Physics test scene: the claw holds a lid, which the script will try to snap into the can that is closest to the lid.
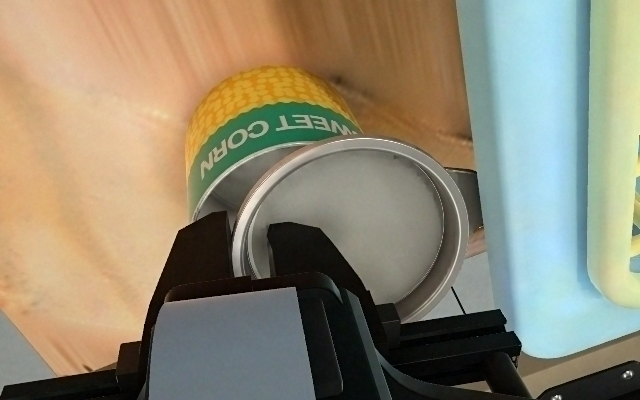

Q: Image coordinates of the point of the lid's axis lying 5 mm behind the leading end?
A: (350, 244)

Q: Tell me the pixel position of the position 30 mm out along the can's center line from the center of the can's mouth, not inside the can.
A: (321, 312)

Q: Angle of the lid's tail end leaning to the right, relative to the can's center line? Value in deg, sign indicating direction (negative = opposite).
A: 0

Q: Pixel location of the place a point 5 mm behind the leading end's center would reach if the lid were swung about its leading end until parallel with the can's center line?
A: (351, 246)

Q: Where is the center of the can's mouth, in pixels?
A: (298, 236)

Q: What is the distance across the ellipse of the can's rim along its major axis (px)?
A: 207

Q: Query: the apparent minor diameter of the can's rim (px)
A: 161

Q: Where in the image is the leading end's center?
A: (346, 235)

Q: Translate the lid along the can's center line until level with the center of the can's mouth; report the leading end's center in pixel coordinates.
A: (339, 218)

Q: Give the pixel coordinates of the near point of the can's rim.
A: (266, 152)

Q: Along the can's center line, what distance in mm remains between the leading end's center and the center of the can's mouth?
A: 7.7 mm

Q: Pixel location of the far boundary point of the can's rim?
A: (324, 303)

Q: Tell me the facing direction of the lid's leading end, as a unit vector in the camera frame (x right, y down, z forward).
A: [-0.16, -0.43, 0.89]

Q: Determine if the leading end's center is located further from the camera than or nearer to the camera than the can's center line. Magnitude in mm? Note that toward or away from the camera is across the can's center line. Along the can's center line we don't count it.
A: 1.1 mm nearer

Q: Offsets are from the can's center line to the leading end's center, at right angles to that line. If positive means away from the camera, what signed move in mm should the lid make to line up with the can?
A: +1.1 mm

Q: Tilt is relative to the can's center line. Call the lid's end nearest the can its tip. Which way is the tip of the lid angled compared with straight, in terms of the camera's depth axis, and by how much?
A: Away from the camera, 9°

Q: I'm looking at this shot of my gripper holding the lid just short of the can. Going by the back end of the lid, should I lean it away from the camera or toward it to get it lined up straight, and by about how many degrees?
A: Away from the camera, 9°
